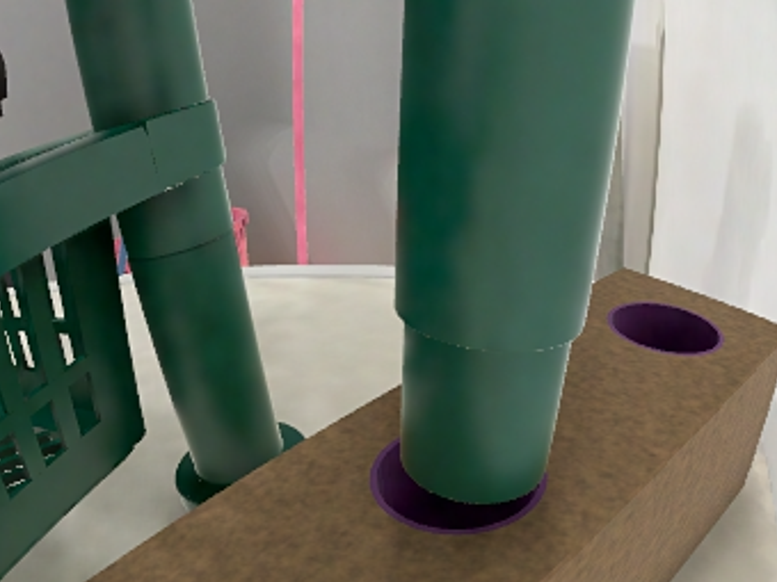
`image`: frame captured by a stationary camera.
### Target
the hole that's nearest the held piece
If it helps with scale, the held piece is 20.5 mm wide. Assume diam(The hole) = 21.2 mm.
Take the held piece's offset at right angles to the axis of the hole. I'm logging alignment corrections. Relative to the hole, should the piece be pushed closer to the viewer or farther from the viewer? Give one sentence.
It should be pushed farther from the viewer.
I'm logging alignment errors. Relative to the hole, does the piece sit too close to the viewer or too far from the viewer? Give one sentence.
It sits too close to the viewer.
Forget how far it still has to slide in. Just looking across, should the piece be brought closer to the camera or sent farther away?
farther away
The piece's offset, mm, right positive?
2 mm
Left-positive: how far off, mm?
-2 mm
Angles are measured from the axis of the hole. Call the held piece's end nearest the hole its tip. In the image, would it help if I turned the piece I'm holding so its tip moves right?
Yes
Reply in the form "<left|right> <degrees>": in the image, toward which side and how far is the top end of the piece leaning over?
right 5
